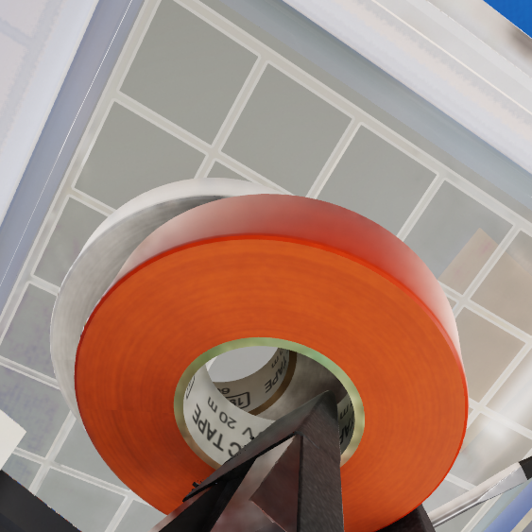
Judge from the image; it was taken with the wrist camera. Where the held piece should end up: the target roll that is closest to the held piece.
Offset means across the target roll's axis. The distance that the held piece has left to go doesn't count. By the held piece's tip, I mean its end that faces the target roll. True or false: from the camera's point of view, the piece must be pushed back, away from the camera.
True
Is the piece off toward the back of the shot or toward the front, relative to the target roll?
Toward the front
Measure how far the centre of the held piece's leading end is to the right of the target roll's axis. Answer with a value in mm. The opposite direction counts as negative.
+13.2
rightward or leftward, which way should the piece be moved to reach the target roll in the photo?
leftward
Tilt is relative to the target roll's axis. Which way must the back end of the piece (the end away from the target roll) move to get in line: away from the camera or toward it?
Toward it
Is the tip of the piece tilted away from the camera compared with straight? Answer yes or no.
no
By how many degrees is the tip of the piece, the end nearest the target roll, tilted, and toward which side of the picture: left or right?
11° to the right
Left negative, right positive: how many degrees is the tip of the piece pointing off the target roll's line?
11°
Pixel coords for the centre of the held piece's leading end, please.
(280, 361)
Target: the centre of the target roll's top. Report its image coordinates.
(219, 357)
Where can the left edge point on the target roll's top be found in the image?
(50, 369)
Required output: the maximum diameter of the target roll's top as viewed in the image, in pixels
330
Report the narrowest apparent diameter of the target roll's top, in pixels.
291
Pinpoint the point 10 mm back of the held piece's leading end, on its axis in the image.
(274, 390)
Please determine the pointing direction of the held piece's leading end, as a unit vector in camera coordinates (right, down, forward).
[0.07, -0.56, 0.82]
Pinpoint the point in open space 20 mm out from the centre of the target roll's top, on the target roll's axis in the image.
(218, 401)
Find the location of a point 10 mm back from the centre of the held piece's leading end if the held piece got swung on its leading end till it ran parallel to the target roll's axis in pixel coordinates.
(284, 384)
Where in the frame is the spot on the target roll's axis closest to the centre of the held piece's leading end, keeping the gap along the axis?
(218, 381)
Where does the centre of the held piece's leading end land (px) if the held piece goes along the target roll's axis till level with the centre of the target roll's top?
(276, 339)
